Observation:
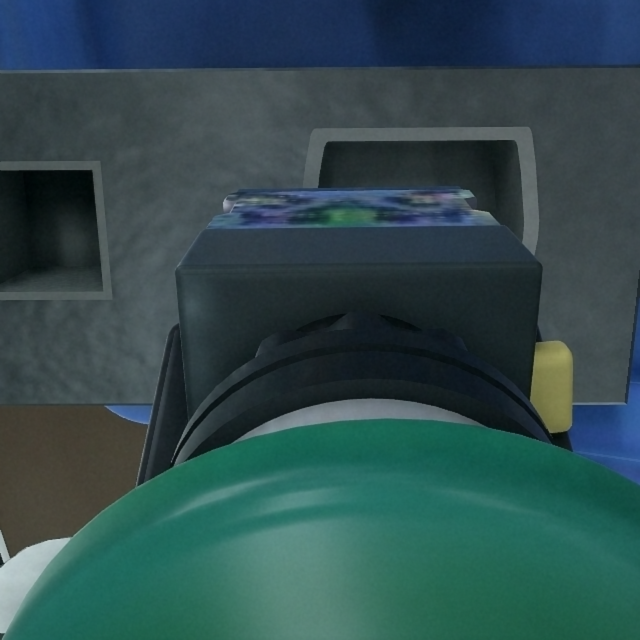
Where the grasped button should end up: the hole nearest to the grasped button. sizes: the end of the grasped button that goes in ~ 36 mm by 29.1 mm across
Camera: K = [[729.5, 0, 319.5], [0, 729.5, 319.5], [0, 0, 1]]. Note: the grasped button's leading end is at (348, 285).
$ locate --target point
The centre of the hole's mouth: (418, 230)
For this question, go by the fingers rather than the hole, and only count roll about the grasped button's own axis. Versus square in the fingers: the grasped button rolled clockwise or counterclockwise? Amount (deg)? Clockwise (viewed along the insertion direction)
Clockwise, 1°
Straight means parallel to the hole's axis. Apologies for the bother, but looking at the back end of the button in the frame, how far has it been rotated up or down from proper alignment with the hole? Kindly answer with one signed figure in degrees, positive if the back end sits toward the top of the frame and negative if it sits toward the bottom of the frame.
-5°
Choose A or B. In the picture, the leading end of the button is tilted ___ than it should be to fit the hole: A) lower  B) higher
B
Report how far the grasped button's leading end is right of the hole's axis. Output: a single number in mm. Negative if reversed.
-14
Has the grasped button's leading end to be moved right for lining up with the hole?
Yes
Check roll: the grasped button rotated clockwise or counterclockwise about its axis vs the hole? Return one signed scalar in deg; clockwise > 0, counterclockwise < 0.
0
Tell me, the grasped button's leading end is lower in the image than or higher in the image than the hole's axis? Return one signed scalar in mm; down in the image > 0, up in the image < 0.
2
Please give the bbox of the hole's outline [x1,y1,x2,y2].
[312, 139, 529, 314]
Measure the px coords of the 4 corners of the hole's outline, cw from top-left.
(312, 141), (529, 139), (517, 313), (314, 314)
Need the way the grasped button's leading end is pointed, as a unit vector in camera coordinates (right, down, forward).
[0.01, -0.36, 0.93]
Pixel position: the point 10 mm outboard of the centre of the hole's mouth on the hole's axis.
(424, 238)
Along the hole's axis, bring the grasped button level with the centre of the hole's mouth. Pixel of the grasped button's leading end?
(343, 240)
